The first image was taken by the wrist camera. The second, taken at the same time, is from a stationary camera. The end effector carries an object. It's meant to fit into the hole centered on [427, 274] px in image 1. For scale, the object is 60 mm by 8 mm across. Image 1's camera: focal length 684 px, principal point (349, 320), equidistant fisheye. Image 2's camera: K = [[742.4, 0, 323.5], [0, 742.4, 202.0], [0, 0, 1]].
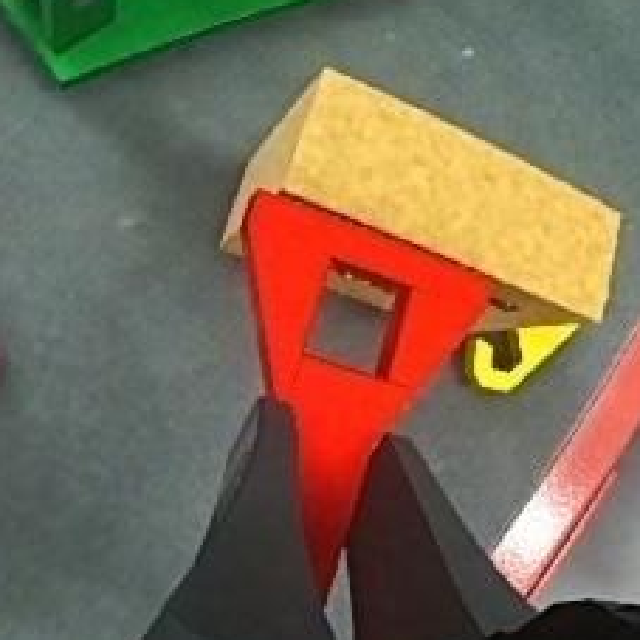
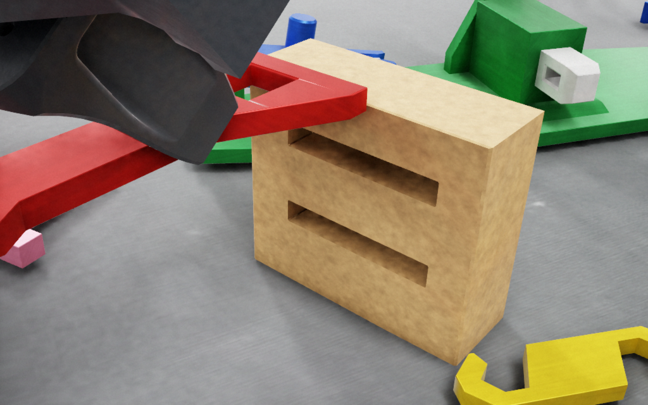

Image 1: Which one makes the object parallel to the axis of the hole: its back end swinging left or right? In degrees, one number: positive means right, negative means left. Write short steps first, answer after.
Leading end at (376, 238)
50 mm back along its center line: (315, 451)
If it were straight, that would be at (314, 450)
The difference has a component of 1.6 px right
At about 4.58 px/mm, that's 1.6 / 4.58 = 0.3 mm
Its back end leans asin(0.3 / 50) = 0° that way
=> 0
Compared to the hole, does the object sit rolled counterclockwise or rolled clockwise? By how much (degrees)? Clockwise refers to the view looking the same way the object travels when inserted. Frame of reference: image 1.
Counterclockwise, 1°
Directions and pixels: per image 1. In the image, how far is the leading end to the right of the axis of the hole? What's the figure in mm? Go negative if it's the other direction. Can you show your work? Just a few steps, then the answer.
Leading end at (376, 238), hole at (427, 274)
Gap along the axis ≈ 3.4 mm
Pushed straight in, it lands at (380, 224)
Its miss has a component of 57.6 px left
Scale that way ≈ 3.97 px/mm
Offset = 57.6 / 3.97 = 14.5 mm
=> -14.5
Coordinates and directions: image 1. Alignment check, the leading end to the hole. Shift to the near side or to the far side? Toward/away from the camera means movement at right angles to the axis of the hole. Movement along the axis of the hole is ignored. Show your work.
Image 1: leading end at (376, 238), hole at (427, 274)
Image 2: leading end at (293, 74), hole at (357, 162)
Let g be the gap along the axis, d the offset away from image 1's camera, and s the offset to the right in image 1
s ≈ -14.5 mm
In image 1 it looks -5.1 mm out along the axis: 0.97 g + 0.26 d + 0.01 s = -5.1
In image 2 it looks -35.2 mm across the axis (down is positive): 0.93 d + 0.37 s = -35.2
Solving: g = 3.5 mm, d = -32.1 mm
=> Far side
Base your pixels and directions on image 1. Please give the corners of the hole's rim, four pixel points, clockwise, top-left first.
(321, 238), (332, 232), (524, 309), (506, 311)
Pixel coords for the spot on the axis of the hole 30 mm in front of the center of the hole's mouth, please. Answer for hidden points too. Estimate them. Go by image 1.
(397, 379)
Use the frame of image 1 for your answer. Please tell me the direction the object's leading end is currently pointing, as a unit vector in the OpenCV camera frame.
[0.27, -0.95, 0.16]
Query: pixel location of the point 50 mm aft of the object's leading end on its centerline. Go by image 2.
(175, 124)
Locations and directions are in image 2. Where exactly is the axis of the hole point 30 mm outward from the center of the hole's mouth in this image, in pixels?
(297, 198)
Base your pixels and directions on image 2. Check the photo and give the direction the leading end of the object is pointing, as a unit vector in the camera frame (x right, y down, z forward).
[0.63, -0.39, 0.67]
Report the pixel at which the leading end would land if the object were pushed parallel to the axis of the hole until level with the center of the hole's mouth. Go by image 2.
(299, 71)
